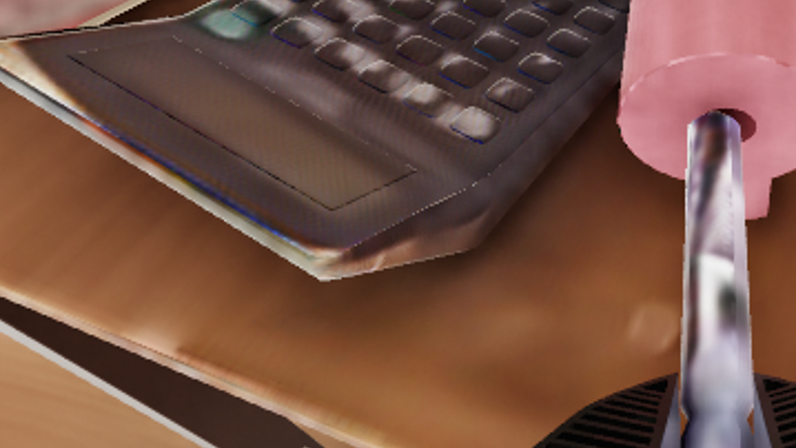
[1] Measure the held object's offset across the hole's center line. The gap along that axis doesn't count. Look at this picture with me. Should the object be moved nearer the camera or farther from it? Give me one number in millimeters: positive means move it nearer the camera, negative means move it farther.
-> -4 mm
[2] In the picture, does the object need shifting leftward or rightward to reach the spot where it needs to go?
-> It needs shifting rightward.
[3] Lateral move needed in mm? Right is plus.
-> 3 mm
